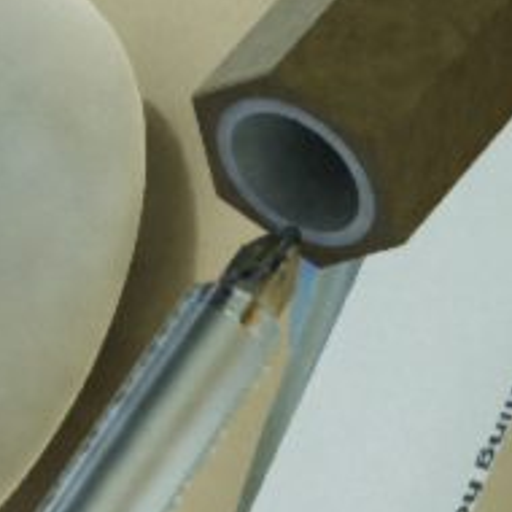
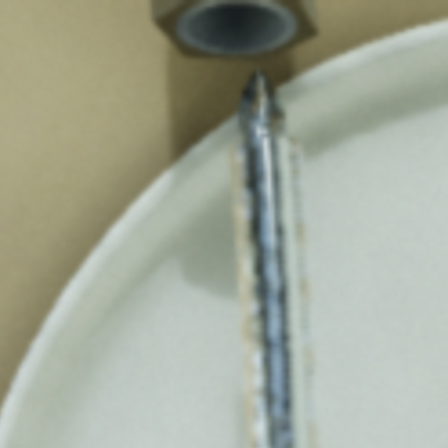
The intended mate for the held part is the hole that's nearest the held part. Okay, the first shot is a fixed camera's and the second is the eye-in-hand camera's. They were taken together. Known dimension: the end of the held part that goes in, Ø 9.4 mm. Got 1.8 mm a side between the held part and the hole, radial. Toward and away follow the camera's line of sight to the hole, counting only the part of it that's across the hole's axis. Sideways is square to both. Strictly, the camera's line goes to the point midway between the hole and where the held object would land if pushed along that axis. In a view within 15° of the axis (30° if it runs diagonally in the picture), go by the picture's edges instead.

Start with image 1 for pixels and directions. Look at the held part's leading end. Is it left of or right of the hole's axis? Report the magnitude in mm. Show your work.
Leading end at (295, 227), hole at (295, 172)
Gap along the axis ≈ 5.6 mm
Pushed straight in, it lands at (331, 186)
Its miss has a component of 37.0 px right
Scale that way ≈ 11.81 px/mm
Offset = 37.0 / 11.81 = 3.1 mm
Final answer: right, 3.1 mm
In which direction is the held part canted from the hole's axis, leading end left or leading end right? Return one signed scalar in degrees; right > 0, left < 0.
-6
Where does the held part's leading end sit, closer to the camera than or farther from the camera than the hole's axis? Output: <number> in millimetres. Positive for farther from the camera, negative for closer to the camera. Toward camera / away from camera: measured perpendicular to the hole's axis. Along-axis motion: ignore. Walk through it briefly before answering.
Image 1: leading end at (295, 227), hole at (295, 172)
Image 2: leading end at (258, 71), hole at (236, 27)
Let g be the gap along the axis, d the offset away from image 1's camera, and s the offset to the right in image 1
s ≈ 3.1 mm
In image 1 it looks 3.4 mm out along the axis: 0.81 g + 0.58 d = 3.4
In image 2 it looks 2.3 mm across the axis (right is positive): -0.99 d + 0.12 s = 2.3
Solving: g = 5.6 mm, d = -1.9 mm
Final answer: -1.9
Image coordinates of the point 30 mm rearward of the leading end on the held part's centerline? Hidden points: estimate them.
(127, 479)
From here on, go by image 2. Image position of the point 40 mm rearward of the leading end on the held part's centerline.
(278, 353)
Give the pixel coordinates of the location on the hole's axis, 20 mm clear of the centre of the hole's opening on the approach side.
(246, 155)
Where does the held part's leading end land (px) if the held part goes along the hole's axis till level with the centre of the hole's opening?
(254, 36)
